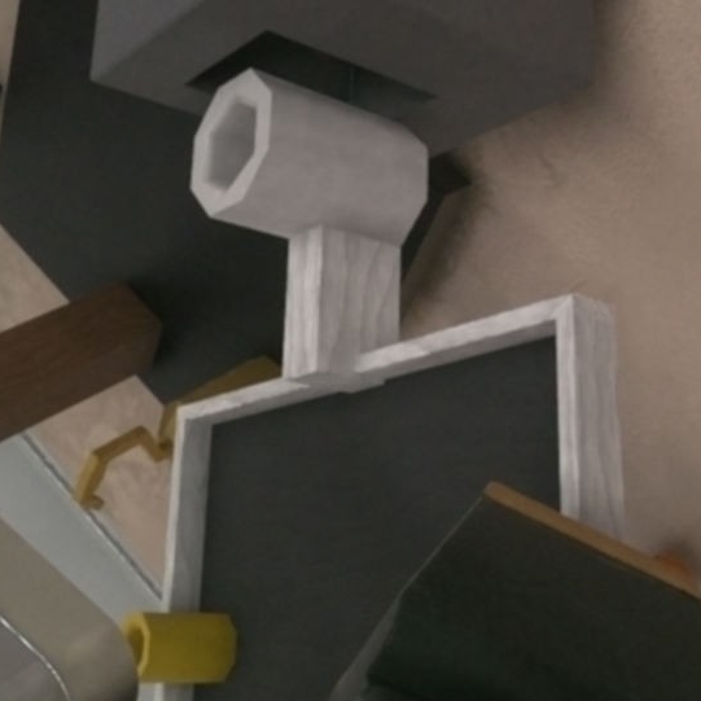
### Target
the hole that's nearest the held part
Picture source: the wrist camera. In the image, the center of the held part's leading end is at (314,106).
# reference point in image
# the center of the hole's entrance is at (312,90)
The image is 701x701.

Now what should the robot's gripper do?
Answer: Move the held part 4.7 mm towards the camera. Then push it straight in.
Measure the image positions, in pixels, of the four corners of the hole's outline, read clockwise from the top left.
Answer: (182,85), (266,29), (438,96), (349,141)
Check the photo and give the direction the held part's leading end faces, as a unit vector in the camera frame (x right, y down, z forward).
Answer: [0.00, -0.95, 0.33]
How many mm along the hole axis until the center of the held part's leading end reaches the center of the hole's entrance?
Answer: 1.7 mm
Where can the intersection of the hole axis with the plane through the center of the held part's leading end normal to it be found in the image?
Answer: (311,97)
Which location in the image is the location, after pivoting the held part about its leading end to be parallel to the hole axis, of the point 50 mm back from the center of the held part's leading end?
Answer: (304,321)
